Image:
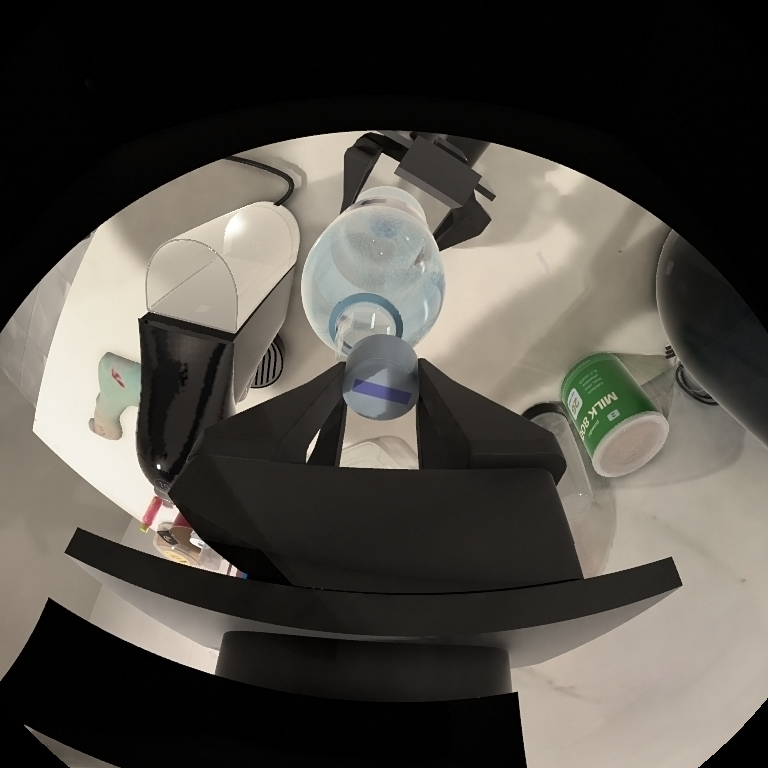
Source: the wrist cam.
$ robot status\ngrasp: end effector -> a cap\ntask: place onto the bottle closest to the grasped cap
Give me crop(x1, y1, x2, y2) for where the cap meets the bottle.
crop(280, 260, 450, 430)
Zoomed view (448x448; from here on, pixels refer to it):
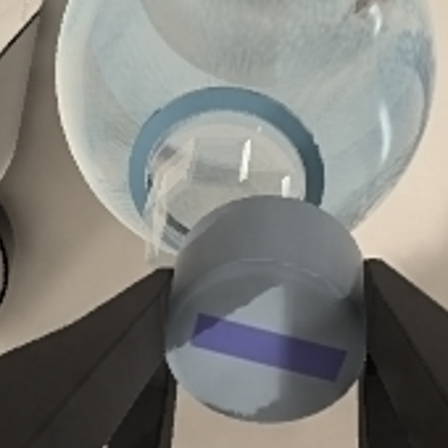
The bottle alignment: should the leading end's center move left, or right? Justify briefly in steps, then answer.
Leading end at (269, 280), bottle at (214, 240)
Gap along the axis ≈ 2.9 mm
Pushed straight on, it lands at (270, 269)
Its miss has a component of 59.2 px right
Scale that way ≈ 6.67 px/mm
Offset = 59.2 / 6.67 = 8.9 mm
Answer: left
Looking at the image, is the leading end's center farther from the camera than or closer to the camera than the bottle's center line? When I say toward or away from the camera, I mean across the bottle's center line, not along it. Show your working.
Leading end at (269, 280), bottle at (214, 240)
Gap along the axis ≈ 2.9 mm
Pushed straight on, it lands at (270, 269)
Its miss has a component of 22.0 px farther from the camera
Scale that way ≈ 5.6 px/mm
Offset = 22.0 / 5.6 = 3.9 mm
Answer: farther
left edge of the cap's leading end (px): (174, 268)
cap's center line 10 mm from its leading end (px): (266, 319)
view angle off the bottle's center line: 32°
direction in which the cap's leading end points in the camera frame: [0.04, -0.58, 0.81]
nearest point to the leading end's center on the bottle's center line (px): (212, 250)
